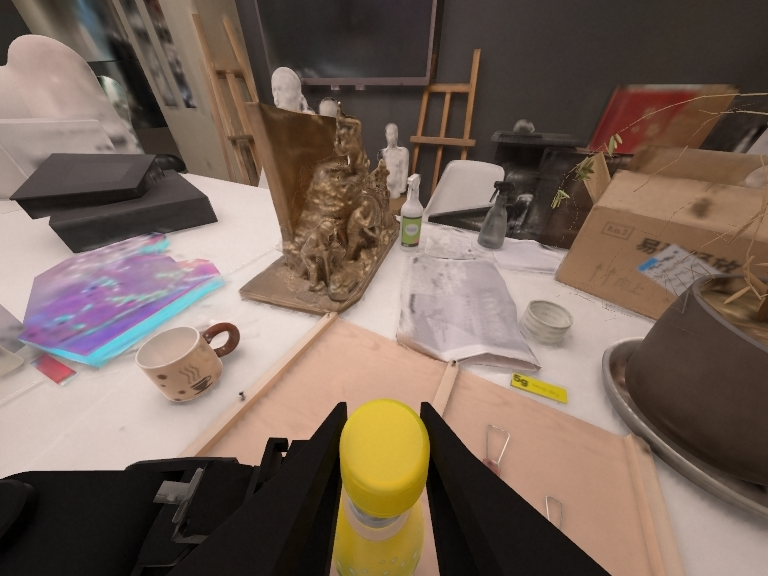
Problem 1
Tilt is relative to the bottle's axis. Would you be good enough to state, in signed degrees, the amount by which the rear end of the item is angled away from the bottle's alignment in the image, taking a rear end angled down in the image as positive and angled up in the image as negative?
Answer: -6.3°
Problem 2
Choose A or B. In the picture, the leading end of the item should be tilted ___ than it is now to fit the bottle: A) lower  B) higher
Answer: B
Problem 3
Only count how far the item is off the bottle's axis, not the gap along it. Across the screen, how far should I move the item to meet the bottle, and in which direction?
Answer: 2.6 mm to the left
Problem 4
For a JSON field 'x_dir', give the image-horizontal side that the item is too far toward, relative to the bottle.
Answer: right
